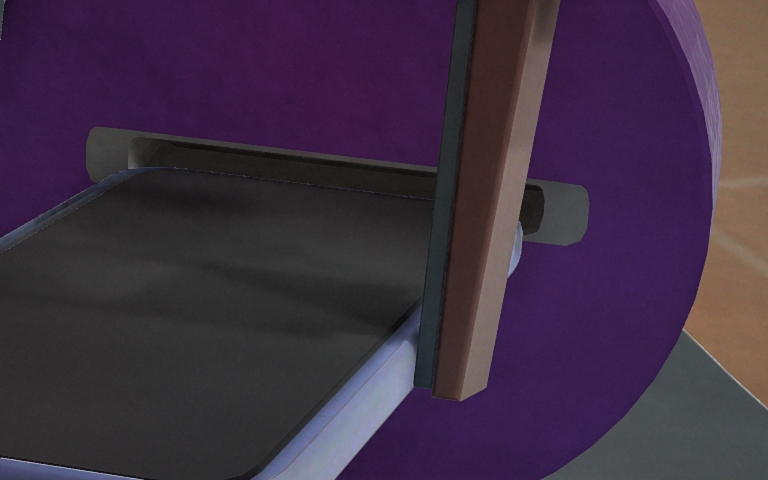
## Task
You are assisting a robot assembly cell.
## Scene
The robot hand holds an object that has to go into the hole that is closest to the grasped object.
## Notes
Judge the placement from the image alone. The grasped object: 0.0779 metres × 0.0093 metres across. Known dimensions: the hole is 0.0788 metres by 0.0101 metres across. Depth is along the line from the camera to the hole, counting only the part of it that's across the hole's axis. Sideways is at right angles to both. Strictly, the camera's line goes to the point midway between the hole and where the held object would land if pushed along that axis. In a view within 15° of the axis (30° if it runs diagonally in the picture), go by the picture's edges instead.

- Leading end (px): x=327, y=206
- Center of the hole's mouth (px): x=333, y=186
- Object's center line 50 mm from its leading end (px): x=243, y=272
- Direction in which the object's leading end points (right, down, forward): [0.25, -0.23, 0.94]
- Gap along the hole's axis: 5.4 mm
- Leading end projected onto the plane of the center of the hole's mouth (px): x=333, y=197

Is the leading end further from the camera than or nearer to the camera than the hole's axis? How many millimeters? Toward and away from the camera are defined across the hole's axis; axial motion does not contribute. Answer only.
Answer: Further, 2.0 mm

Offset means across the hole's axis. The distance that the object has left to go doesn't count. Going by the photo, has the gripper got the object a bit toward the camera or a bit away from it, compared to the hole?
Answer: A bit away from the camera, 2.0 mm.

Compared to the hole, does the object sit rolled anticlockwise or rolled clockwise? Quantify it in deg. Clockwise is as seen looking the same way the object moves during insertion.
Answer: Anticlockwise, 1 degree

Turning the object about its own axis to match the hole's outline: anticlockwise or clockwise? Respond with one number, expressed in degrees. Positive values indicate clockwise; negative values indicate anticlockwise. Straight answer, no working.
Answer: 1

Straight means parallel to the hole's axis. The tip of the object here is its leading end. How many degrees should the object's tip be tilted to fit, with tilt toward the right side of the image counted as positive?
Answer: -7°

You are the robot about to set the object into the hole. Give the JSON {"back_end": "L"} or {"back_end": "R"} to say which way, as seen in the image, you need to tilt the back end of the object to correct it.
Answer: {"back_end": "R"}

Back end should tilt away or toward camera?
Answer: away

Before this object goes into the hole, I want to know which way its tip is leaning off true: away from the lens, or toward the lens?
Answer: Away from the lens
